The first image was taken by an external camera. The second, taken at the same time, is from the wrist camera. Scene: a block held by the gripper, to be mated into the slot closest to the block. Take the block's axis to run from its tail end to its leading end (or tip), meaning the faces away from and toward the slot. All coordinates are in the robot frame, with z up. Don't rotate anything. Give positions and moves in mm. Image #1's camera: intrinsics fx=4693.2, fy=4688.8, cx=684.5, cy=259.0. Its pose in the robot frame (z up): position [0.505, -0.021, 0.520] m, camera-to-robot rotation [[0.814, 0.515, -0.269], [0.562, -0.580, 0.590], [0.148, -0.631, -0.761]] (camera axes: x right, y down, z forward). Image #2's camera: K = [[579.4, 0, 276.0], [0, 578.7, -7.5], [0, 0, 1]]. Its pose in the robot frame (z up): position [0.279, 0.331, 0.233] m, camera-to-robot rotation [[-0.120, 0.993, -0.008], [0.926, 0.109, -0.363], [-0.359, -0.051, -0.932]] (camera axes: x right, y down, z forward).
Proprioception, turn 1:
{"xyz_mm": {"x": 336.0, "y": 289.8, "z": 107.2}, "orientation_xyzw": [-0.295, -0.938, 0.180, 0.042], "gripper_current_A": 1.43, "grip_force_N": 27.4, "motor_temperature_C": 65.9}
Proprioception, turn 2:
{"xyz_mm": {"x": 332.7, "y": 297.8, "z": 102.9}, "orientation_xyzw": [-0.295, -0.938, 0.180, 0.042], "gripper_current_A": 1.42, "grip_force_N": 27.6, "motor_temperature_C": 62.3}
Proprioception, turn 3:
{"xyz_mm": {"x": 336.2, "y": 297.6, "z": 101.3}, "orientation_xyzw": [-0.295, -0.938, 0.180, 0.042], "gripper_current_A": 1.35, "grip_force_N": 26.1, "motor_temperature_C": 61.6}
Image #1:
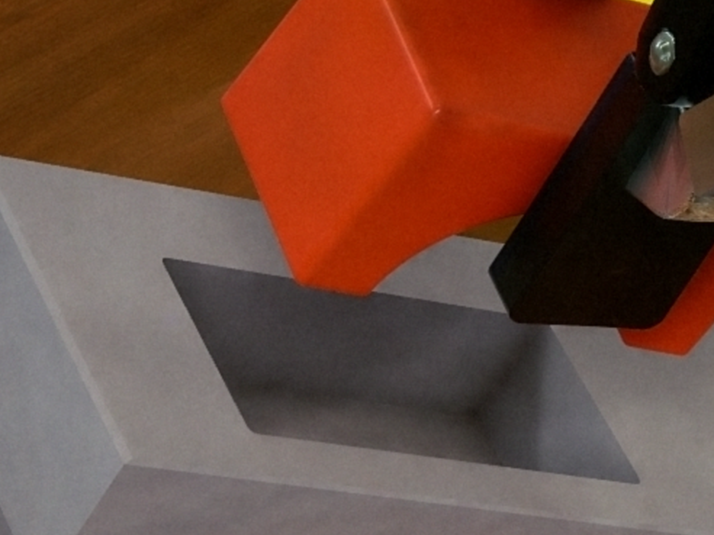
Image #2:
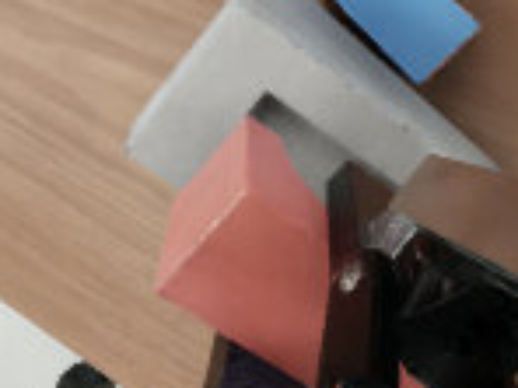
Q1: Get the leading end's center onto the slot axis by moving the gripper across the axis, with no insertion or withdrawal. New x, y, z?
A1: {"x": 339.3, "y": 303.2, "z": 97.8}
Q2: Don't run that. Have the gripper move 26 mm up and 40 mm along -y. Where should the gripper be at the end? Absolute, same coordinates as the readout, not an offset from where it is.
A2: {"x": 336.2, "y": 257.6, "z": 127.3}
